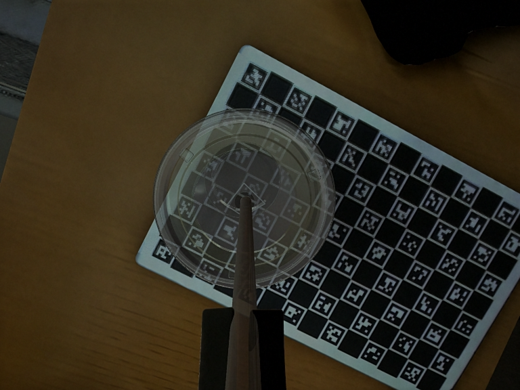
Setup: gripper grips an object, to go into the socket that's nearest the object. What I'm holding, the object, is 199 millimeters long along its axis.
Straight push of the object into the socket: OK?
Yes. It's lined up and straight, so slide it straight in.
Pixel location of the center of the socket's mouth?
(246, 200)
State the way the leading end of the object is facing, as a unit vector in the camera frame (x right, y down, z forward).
[-0.03, -0.17, 0.99]
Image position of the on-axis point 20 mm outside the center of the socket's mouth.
(246, 206)
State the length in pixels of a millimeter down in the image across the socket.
1.8
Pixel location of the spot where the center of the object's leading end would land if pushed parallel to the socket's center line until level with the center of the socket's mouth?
(246, 199)
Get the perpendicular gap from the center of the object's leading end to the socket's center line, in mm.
1 mm
